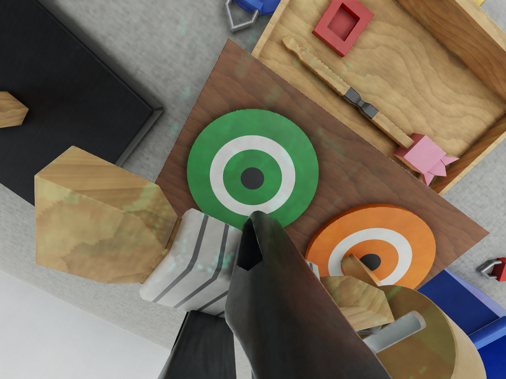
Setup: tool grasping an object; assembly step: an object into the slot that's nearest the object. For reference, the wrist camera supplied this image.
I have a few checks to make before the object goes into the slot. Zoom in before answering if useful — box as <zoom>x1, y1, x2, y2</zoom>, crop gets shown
<zoom>320, 249, 450, 379</zoom>
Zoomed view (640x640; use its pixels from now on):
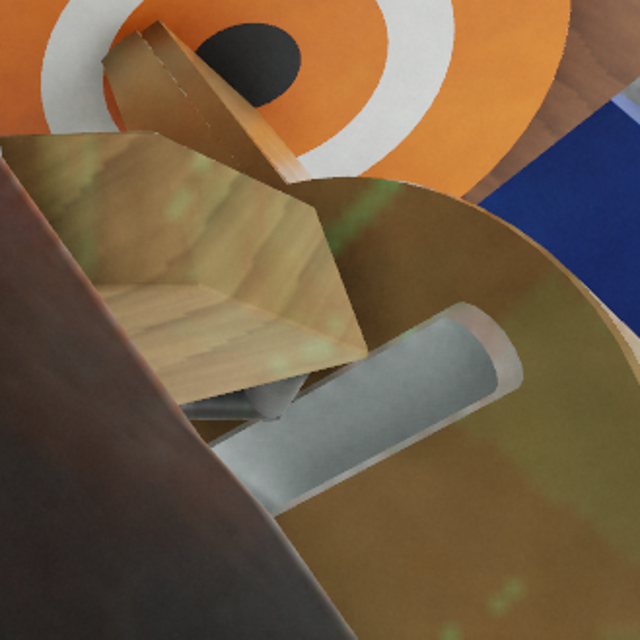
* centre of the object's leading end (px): [276, 398]
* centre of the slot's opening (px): [340, 423]
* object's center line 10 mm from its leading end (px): [180, 363]
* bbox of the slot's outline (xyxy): [202, 320, 497, 524]
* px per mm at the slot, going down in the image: 15.2
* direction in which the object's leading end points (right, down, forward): [0.82, 0.45, 0.35]
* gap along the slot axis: 2 mm
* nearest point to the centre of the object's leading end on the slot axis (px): [320, 407]
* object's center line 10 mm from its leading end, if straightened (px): [187, 326]
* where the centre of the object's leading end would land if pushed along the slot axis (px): [295, 414]
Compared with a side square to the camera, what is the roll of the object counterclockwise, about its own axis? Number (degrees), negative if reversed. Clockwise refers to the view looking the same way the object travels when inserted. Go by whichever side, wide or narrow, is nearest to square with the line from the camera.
28
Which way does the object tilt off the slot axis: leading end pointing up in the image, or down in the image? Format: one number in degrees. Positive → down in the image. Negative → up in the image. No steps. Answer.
-12
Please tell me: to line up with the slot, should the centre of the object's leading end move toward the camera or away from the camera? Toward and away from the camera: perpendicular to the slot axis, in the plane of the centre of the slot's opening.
toward
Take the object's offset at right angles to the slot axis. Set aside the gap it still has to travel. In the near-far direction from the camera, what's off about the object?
It's too far from the camera.
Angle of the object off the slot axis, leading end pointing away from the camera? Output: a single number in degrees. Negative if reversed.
5
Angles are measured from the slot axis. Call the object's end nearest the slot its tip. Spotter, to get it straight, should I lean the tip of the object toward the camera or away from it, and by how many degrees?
Toward the camera, 5°
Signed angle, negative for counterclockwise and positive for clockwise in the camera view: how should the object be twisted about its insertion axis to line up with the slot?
-17°
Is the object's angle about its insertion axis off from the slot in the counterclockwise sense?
No.
